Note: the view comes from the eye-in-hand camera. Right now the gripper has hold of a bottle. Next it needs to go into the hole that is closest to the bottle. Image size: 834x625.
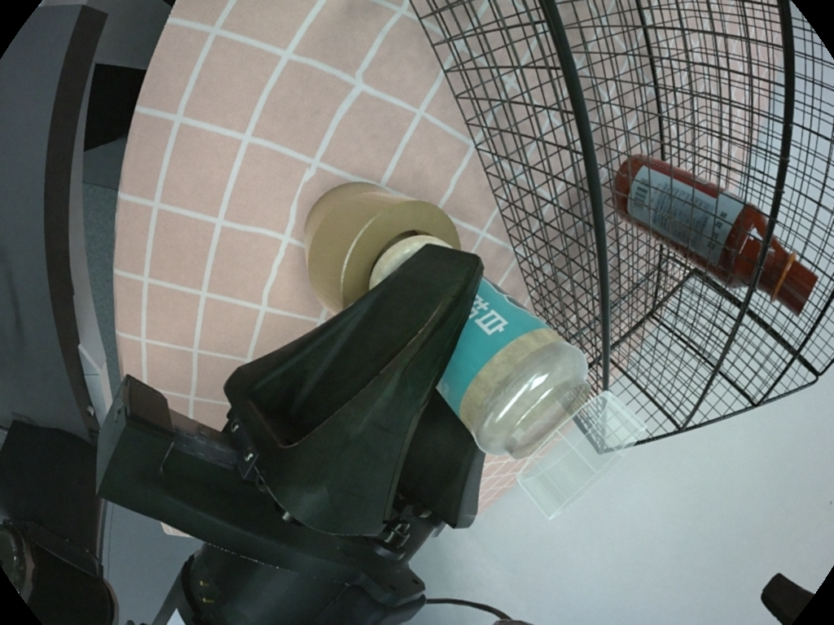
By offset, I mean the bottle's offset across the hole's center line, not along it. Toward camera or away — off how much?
9.2 mm toward the camera.

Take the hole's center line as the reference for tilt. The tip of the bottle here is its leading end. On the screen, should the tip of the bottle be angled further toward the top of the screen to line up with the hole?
No

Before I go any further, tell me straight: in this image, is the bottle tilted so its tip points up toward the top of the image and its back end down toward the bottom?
Yes

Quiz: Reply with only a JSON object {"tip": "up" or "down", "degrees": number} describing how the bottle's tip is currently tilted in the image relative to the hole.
{"tip": "up", "degrees": 13}

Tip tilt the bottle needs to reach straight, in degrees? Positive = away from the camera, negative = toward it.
-5°

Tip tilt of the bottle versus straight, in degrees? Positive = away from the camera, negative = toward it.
+5°

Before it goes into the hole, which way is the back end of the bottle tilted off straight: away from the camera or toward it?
The back end is tilted 5° toward the camera.
